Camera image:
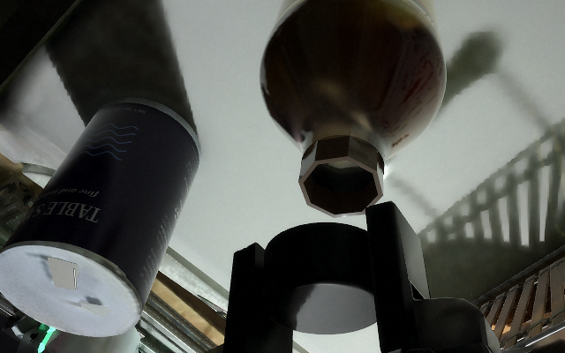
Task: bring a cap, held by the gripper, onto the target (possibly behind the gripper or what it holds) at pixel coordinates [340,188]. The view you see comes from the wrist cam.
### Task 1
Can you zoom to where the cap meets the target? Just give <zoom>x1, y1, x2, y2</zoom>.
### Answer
<zoom>200, 50, 500, 350</zoom>
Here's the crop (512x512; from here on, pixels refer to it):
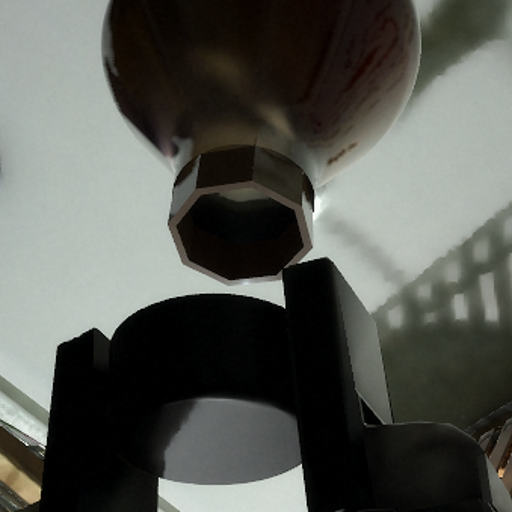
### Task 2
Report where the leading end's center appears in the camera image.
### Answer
(212, 350)
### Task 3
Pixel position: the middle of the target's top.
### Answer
(239, 236)
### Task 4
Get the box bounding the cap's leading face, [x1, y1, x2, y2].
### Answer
[109, 291, 316, 399]
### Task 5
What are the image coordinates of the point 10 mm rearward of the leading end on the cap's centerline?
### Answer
(213, 410)
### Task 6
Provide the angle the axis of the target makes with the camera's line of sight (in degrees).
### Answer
43
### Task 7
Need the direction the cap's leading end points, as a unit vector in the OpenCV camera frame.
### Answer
[0.03, -0.77, 0.63]
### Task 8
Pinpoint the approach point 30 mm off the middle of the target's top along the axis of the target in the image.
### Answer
(227, 371)
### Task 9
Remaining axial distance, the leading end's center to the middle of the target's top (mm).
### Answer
28 mm
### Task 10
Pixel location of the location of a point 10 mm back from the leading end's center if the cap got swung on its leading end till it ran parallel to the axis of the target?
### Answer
(206, 403)
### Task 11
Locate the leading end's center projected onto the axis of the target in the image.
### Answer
(228, 361)
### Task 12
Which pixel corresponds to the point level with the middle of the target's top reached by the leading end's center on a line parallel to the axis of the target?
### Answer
(226, 225)
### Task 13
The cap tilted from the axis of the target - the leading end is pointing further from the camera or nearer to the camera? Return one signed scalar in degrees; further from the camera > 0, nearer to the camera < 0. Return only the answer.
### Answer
-9
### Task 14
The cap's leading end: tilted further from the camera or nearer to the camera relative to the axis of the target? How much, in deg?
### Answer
9 deg nearer
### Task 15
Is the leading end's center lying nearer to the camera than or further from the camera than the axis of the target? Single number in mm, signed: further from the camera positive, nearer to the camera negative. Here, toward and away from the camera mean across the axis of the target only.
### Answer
-2
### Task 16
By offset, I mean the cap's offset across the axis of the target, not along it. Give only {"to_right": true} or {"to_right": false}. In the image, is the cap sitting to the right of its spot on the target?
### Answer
{"to_right": false}
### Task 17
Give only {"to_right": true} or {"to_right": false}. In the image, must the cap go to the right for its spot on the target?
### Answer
{"to_right": true}
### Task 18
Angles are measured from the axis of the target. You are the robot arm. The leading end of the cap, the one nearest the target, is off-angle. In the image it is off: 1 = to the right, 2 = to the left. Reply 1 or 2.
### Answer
2
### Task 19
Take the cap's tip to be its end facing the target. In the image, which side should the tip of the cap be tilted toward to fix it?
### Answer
Right
